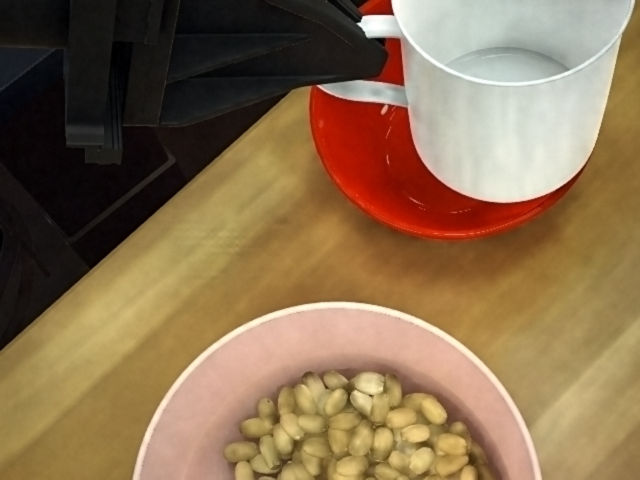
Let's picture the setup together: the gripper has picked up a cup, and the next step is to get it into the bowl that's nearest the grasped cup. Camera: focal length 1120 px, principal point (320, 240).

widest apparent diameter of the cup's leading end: 180 px
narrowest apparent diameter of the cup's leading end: 151 px
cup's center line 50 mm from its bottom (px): (508, 44)
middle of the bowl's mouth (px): (452, 101)
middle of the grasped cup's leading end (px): (503, 125)
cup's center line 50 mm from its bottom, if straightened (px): (510, 57)

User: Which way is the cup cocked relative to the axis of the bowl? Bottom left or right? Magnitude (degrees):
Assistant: right, 1°

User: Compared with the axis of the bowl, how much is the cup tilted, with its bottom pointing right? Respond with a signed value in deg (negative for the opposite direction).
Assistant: 1
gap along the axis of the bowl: 7 mm

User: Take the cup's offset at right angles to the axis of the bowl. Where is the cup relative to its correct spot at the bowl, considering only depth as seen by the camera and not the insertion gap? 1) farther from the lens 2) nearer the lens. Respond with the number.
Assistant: 2

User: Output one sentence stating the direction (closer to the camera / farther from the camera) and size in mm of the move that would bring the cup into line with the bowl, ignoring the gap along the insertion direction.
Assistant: Move it 13 mm farther from the camera.
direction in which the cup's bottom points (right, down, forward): [0.11, 0.44, 0.89]
